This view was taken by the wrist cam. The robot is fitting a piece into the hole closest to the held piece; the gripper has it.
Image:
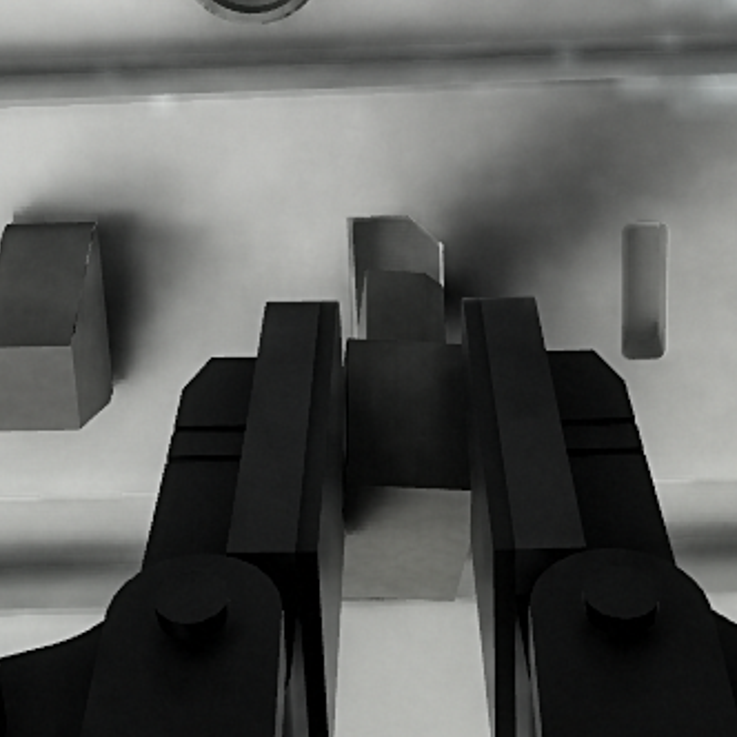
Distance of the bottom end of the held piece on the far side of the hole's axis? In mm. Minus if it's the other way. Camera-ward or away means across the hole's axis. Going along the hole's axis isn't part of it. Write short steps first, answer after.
Leading end at (397, 319), hole at (397, 293)
Gap along the axis ≈ 6.2 mm
Pushed straight in, it lands at (397, 291)
Its miss has a component of 2.1 px closer to the camera
Scale that way ≈ 8.12 px/mm
Offset = 2.1 / 8.12 = 0.3 mm
Answer: -0.3
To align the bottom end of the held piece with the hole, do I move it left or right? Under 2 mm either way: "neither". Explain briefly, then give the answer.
Leading end at (397, 319), hole at (397, 293)
Gap along the axis ≈ 6.2 mm
Pushed straight in, it lands at (397, 291)
Its miss has a component of 0.3 px left
Scale that way ≈ 9.09 px/mm
Offset = 0.3 / 9.09 = 0.0 mm
Answer: neither
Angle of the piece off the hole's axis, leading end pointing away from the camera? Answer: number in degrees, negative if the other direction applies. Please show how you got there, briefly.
If it were straight, the piece would be seen about 30° from end-on
It's seen about 54° from end-on
Its rear end leans 54 - 30 = 24° farther from the camera, so its leading end points closer to the camera
Answer: -24
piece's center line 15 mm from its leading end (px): (400, 444)
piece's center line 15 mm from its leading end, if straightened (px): (399, 397)
